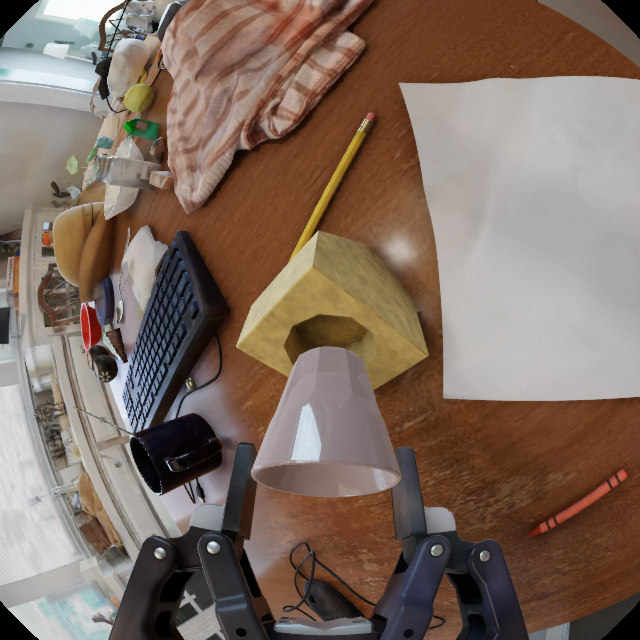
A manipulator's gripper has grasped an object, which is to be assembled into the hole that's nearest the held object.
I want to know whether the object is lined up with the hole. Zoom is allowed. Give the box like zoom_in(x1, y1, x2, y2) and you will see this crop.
zoom_in(190, 240, 450, 500)
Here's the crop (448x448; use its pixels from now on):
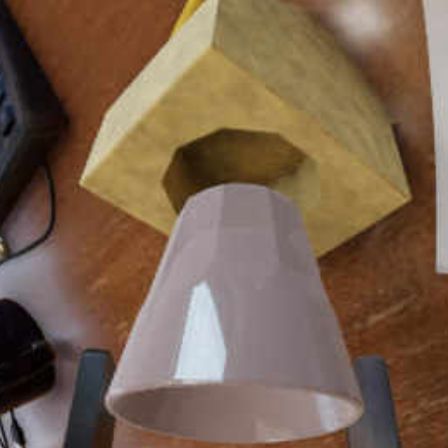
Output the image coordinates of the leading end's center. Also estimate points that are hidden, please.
x=240, y=221
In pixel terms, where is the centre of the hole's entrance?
x=241, y=190
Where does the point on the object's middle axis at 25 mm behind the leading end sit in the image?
x=238, y=299
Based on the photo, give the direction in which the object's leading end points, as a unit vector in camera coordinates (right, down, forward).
[0.04, -0.70, 0.71]
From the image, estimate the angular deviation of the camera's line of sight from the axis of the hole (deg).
46.0
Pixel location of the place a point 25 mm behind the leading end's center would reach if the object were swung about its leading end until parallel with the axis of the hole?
x=236, y=295
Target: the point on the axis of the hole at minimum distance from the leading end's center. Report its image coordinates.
x=240, y=216
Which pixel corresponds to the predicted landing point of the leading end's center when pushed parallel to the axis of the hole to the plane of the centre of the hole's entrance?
x=241, y=194
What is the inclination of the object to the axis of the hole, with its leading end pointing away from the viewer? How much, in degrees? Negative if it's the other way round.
-4.7
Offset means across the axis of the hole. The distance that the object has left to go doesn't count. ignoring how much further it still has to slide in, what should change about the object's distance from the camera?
make it closer
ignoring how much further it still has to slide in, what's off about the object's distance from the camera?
it's too far
